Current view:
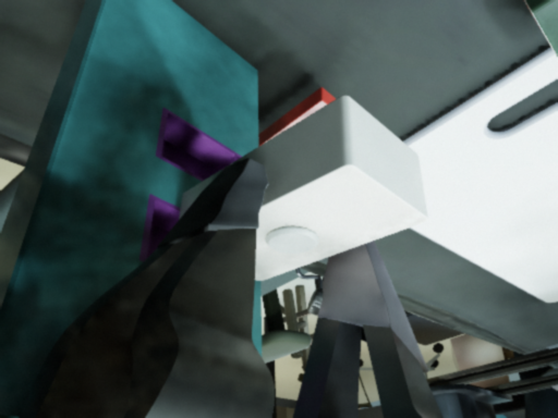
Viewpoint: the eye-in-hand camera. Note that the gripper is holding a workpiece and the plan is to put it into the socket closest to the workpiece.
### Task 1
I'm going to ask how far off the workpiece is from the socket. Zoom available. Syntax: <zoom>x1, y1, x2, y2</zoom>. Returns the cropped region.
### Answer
<zoom>110, 40, 450, 380</zoom>
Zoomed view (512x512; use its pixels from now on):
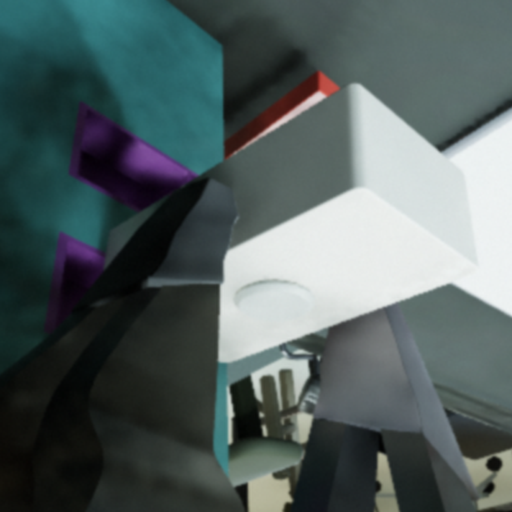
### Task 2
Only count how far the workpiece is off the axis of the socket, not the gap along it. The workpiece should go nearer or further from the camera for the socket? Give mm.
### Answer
Nearer, 8.4 mm.
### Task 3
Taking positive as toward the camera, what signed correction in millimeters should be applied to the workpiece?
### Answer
+8.4 mm
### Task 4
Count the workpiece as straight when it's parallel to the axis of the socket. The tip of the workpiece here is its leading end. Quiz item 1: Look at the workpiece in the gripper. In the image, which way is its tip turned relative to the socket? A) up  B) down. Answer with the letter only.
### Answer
A
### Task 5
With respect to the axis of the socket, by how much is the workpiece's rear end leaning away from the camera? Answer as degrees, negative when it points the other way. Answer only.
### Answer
-5
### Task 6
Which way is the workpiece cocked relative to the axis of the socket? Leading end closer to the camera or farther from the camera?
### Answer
Farther
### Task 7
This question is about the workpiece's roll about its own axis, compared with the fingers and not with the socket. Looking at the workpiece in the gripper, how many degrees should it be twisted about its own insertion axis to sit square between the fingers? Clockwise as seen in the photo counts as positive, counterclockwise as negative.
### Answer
7°
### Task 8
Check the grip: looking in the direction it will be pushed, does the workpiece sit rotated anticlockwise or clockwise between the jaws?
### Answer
It sits rotated anticlockwise between the jaws.
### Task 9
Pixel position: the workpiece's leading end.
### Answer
(165, 300)
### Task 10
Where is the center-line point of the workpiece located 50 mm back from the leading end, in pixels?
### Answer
(329, 224)
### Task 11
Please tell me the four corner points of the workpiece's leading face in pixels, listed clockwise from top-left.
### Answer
(106, 231), (224, 286), (220, 364), (92, 317)
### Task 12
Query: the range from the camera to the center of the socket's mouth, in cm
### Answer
15.9 cm
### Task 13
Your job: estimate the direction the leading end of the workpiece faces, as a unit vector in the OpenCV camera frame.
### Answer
[-0.71, 0.33, 0.62]
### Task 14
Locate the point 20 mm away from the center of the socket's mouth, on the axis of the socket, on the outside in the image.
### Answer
(193, 279)
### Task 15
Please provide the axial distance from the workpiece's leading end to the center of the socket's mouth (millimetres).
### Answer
2.8 mm
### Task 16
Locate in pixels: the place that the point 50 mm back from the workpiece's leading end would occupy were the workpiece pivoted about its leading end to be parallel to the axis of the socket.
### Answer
(332, 205)
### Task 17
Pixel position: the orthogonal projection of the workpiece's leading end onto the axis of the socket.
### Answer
(141, 309)
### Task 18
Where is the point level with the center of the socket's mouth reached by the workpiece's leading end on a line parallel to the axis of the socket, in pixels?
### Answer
(157, 305)
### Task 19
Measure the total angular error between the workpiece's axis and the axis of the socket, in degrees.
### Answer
6 degrees
